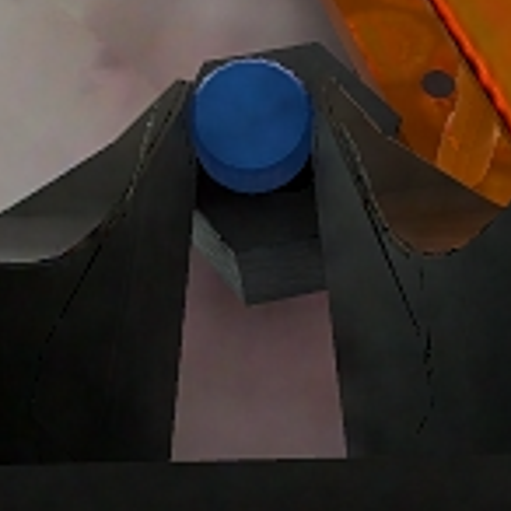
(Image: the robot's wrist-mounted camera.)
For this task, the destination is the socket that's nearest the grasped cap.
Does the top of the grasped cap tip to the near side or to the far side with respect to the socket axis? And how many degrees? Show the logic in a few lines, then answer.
Leading end at (253, 134)
10 mm back along its center line: (251, 118)
If it were straight, that would be at (249, 106)
The difference has a component of 11.7 px to the near side
At about 5.08 px/mm, that's 11.7 / 5.08 = 2.3 mm
Its top leans asin(2.3 / 10) = 13° that way, so its leading end points to the far side
Answer: 13 degrees to the near side

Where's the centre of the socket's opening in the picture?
(279, 138)

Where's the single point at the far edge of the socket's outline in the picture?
(273, 87)

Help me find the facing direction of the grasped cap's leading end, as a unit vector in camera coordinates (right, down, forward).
[0.01, 0.34, 0.94]

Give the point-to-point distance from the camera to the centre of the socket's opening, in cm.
15.7 cm

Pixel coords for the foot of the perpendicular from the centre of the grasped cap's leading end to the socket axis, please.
(278, 131)
